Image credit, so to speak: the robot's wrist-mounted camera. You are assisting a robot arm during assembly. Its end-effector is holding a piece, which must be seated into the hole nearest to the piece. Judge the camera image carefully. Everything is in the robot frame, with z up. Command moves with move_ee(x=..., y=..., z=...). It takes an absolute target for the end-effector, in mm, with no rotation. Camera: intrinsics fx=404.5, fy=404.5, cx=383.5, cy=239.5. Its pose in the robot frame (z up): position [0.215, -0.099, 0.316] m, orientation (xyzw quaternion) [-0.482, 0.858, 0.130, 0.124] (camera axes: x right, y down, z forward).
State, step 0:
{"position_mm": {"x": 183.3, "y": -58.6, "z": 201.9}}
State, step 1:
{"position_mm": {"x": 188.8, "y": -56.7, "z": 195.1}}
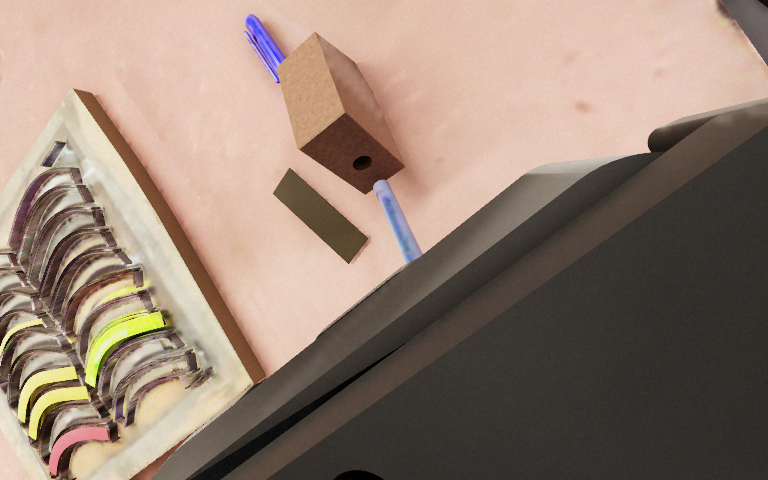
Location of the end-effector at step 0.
{"x": 183.3, "y": -58.6, "z": 201.9}
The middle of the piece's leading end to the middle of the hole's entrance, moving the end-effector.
move_ee(x=199.8, y=-57.7, z=204.3)
